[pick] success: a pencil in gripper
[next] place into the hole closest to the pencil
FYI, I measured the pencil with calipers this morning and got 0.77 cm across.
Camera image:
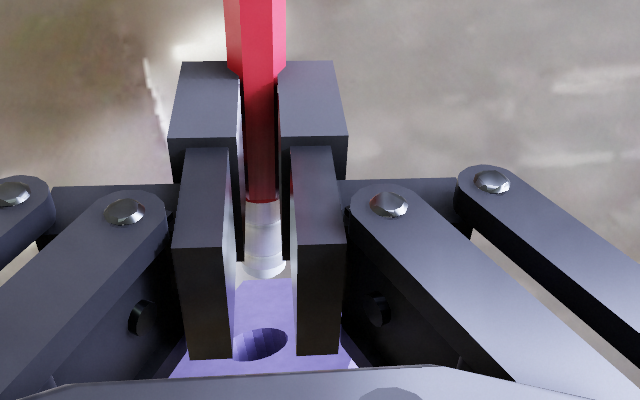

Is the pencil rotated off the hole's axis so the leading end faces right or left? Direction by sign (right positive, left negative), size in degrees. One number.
-6
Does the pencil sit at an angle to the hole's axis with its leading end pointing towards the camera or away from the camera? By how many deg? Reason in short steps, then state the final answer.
If it were straight, the pencil would be seen about 69° from end-on
It's seen about 46° from end-on
Its back end leans 69 - 46 = 23° towards the camera, so its leading end points away from the camera
Final answer: Away, 23 deg
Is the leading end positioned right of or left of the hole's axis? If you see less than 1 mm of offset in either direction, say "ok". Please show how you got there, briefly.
Leading end at [264, 267], hole at [255, 343]
Gap along the axis ≈ 12.4 mm
Pushed straight in, it lands at [278, 339]
Its miss has a component of 23.2 px right
Scale that way ≈ 6.36 px/mm
Offset = 23.2 / 6.36 = 3.6 mm
Final answer: Right
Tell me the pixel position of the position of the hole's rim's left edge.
[223, 351]
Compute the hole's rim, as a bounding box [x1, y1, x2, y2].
[223, 327, 287, 361]
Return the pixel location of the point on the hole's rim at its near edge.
[258, 359]
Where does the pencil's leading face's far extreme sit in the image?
[261, 252]
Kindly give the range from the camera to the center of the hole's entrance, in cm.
10.0 cm
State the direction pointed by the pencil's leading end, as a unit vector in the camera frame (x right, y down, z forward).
[-0.03, 0.79, 0.61]
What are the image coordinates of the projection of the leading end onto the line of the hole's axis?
[240, 271]
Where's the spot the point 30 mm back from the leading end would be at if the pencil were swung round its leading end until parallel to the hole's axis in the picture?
[224, 70]
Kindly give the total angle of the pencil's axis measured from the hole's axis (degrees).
25 deg
